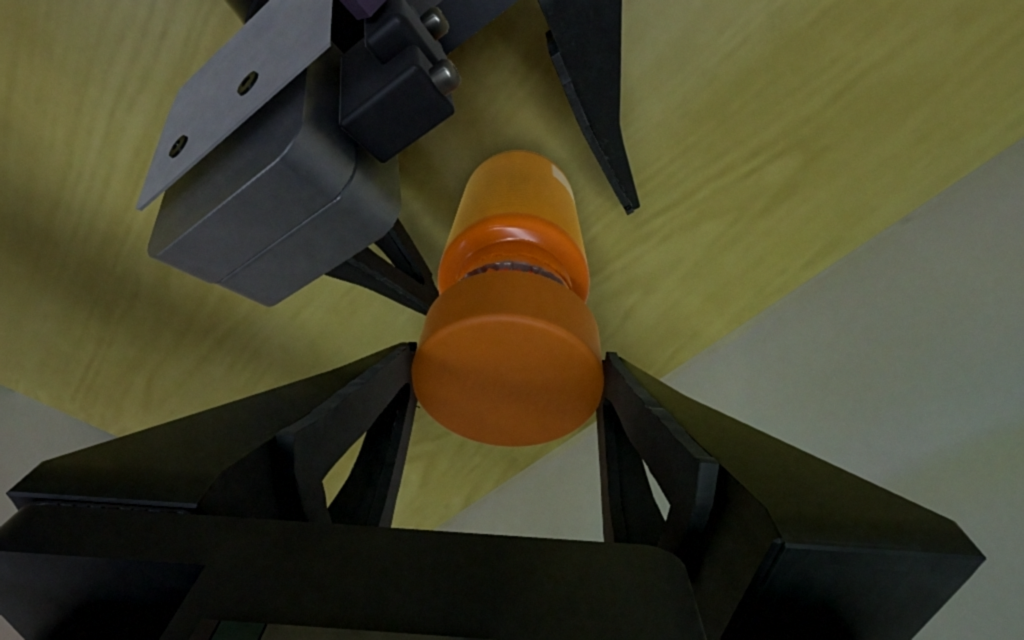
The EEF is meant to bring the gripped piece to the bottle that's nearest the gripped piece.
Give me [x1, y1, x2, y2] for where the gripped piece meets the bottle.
[360, 170, 670, 480]
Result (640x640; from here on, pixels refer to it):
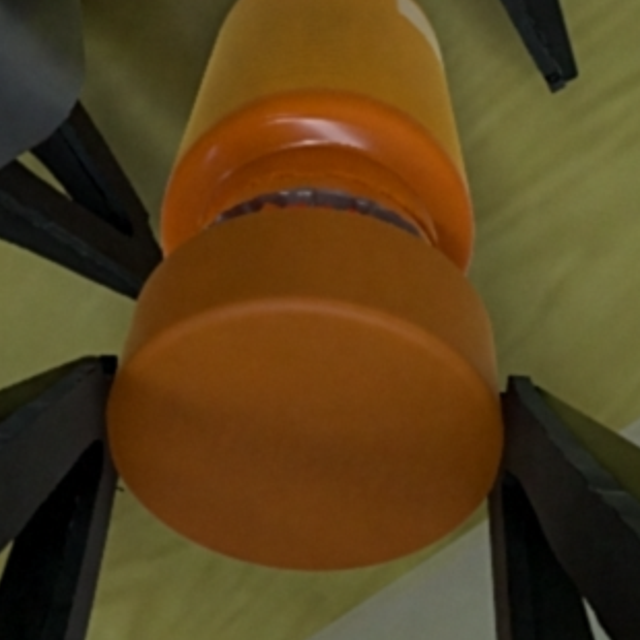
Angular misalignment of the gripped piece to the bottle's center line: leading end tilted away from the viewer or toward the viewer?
Toward
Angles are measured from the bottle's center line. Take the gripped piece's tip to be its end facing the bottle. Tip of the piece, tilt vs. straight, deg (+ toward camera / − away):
5°
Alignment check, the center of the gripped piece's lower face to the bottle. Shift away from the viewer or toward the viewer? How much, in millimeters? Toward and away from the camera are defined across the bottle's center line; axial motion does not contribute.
0 mm
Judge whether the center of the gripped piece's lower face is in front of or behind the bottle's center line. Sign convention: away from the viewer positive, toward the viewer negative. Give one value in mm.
0
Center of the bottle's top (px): [311, 312]
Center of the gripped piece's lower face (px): [311, 356]
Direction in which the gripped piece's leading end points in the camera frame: [0.06, -0.64, 0.77]
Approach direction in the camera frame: [0.03, -0.57, 0.82]
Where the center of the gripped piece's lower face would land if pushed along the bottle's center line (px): [313, 313]
